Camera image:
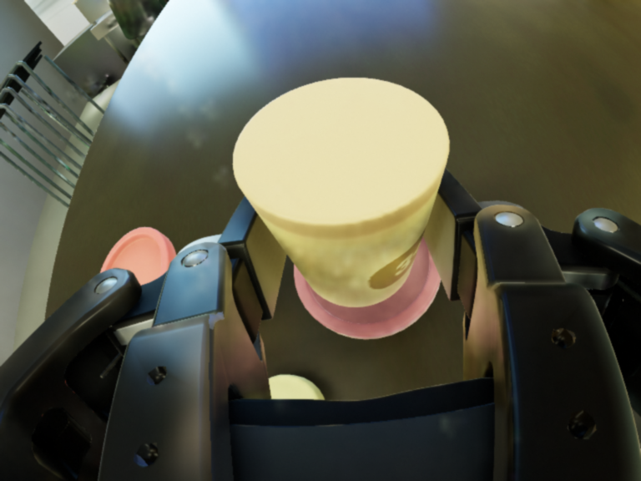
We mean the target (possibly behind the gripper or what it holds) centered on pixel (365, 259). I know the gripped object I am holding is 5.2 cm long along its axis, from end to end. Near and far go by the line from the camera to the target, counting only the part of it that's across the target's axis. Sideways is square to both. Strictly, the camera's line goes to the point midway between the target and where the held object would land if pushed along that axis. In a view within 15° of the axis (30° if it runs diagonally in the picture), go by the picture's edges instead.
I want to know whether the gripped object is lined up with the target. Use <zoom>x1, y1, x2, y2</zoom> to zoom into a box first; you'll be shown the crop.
<zoom>200, 80, 510, 390</zoom>
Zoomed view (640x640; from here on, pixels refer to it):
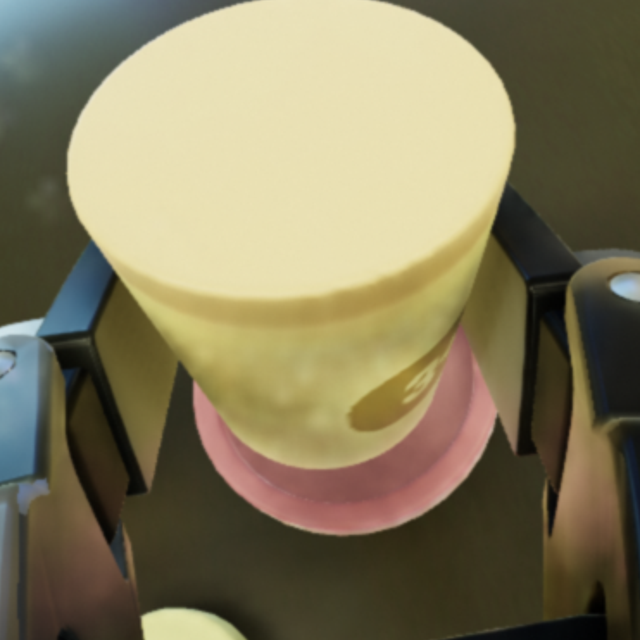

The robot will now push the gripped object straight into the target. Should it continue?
No. Swing the gripped object's top 9° to the left and 3° toward the viewer, pivoting on its leading end. Then guide it straight in.

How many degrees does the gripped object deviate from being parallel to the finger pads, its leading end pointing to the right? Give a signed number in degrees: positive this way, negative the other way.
0
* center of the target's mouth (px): (341, 369)
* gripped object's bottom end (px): (323, 361)
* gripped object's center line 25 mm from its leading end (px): (309, 268)
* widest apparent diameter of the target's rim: 266 px
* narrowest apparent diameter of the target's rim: 243 px
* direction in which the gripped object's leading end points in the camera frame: [0.17, 0.52, 0.84]
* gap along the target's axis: 5.8 mm
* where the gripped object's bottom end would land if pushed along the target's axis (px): (330, 374)
